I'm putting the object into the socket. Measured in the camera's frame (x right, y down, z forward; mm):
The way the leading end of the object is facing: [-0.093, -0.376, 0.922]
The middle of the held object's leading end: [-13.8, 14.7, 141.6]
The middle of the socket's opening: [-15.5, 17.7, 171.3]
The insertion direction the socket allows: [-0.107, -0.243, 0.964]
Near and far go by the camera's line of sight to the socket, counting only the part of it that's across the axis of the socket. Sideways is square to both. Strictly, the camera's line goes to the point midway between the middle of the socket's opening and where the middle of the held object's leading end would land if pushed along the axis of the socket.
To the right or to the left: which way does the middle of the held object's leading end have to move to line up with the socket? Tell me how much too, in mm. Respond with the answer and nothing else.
1 mm right
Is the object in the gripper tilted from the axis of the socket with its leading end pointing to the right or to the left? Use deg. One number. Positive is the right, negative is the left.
1
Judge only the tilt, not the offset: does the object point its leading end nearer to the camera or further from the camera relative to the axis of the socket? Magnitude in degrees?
8° nearer
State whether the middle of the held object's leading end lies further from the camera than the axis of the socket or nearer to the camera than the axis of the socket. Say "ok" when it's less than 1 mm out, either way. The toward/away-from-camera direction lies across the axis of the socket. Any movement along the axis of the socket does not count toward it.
nearer
